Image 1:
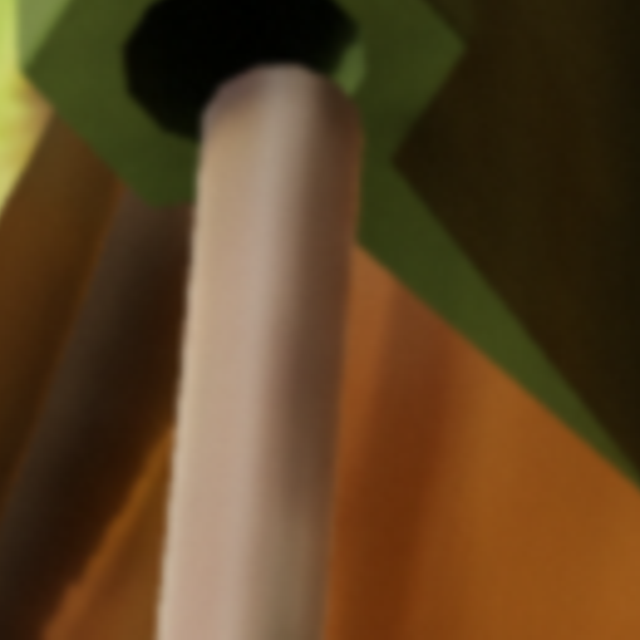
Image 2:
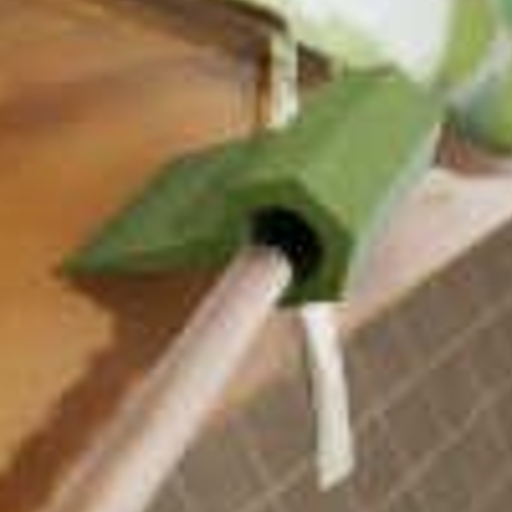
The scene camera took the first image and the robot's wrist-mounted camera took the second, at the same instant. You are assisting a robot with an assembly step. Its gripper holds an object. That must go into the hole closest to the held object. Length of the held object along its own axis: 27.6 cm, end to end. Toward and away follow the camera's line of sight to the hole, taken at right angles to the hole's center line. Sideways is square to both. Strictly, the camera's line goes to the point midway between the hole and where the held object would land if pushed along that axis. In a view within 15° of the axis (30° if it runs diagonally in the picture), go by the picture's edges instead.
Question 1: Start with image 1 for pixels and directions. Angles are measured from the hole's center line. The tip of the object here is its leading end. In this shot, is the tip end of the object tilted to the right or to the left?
It's tilted to the right.
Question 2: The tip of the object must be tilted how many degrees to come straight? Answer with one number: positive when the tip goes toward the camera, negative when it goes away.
+3.5°
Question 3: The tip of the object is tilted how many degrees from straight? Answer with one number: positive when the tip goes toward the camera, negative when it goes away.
-3.5°
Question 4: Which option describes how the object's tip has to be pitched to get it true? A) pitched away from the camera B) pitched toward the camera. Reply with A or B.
B
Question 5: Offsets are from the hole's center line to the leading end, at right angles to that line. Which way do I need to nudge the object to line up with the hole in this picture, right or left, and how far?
Left, 2.2 mm
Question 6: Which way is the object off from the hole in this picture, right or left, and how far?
Right, 2.2 mm
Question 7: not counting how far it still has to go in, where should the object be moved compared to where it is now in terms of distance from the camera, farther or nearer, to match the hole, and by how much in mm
nearer, 0.7 mm
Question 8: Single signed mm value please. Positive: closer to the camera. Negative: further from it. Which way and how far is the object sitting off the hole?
-0.7
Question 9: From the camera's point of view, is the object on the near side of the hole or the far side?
The far side.
